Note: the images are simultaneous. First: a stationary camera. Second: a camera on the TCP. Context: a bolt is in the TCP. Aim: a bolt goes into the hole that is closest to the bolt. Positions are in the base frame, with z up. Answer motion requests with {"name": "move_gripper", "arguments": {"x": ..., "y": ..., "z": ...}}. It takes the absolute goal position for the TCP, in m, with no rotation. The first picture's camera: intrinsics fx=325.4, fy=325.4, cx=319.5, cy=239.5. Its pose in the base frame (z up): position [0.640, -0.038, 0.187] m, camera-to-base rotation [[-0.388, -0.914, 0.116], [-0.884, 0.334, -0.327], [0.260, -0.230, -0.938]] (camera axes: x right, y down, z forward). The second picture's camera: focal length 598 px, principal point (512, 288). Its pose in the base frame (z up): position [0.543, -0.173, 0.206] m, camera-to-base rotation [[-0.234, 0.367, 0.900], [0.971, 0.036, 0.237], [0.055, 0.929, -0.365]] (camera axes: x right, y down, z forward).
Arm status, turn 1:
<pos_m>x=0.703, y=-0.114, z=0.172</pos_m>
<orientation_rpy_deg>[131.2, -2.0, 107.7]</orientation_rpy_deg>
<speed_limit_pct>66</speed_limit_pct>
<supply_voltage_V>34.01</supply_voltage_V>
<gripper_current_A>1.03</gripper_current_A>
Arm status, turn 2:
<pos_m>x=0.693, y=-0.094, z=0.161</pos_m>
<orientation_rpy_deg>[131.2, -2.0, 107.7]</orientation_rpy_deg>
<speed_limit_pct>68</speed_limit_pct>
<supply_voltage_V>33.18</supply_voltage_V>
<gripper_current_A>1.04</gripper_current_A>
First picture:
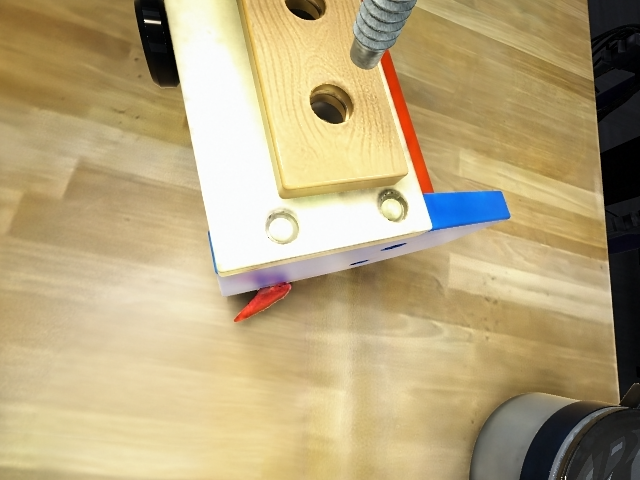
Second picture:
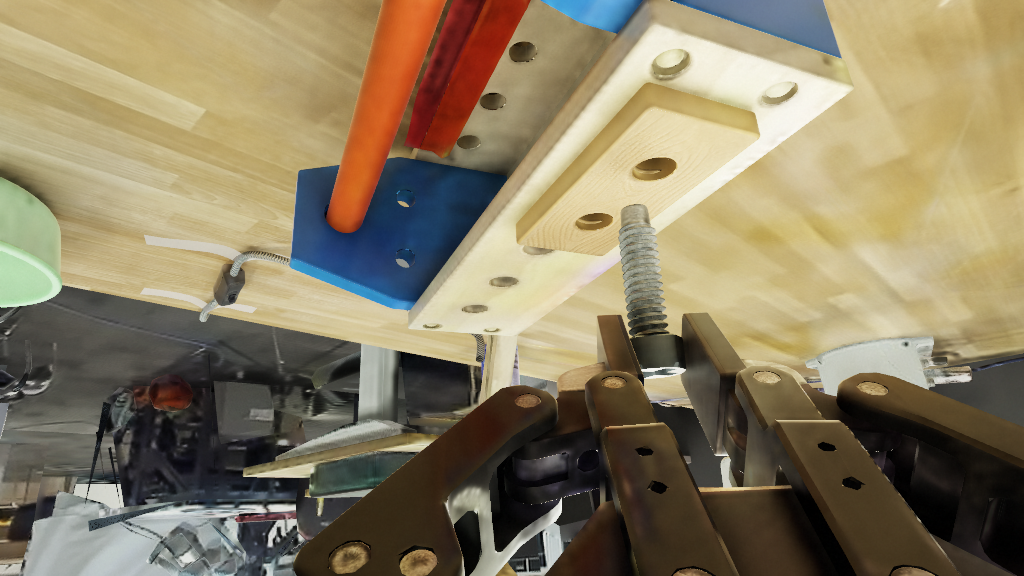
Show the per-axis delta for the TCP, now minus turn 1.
x=-0.010, y=0.020, z=-0.011
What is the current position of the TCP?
x=0.693, y=-0.094, z=0.161
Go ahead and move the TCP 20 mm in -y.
{"name": "move_gripper", "arguments": {"x": 0.693, "y": -0.114, "z": 0.161}}
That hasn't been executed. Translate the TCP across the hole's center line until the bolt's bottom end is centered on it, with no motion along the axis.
{"name": "move_gripper", "arguments": {"x": 0.690, "y": -0.087, "z": 0.161}}
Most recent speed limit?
68%
